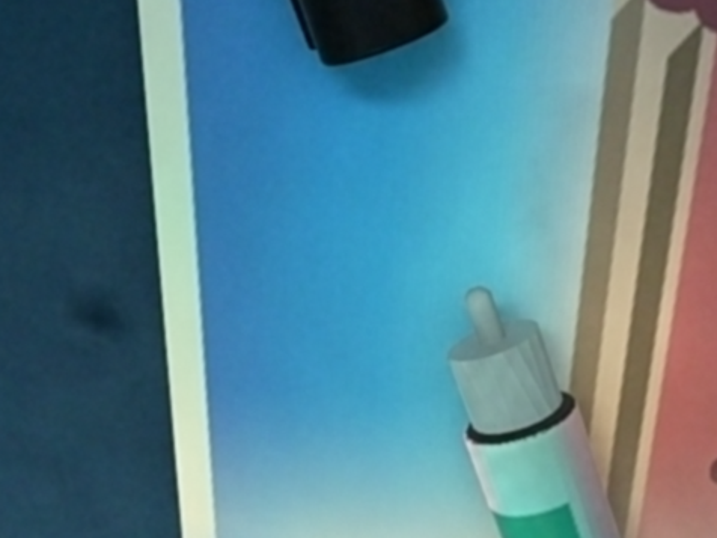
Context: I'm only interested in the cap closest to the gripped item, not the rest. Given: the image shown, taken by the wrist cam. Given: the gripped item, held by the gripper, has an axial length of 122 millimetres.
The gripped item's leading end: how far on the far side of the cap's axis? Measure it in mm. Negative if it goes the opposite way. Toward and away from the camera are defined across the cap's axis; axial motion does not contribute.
-6.4
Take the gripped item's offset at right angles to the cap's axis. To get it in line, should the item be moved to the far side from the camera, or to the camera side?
To the far side from the camera, 6.4 mm.
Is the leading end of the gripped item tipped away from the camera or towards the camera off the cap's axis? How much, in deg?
away, 4.0 deg
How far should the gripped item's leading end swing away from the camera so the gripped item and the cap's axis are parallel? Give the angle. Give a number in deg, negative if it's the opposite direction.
-4.0
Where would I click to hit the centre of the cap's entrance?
(386, 43)
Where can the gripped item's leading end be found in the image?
(474, 286)
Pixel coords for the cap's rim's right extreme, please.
(441, 23)
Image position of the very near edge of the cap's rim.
(389, 50)
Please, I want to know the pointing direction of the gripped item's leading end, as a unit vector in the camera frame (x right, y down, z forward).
[-0.31, -0.86, -0.41]
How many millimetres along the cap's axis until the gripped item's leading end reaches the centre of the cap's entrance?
30.5 mm
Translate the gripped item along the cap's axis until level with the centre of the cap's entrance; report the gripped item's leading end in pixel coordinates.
(392, 49)
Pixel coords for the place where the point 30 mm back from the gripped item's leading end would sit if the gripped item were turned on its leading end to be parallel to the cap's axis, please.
(541, 479)
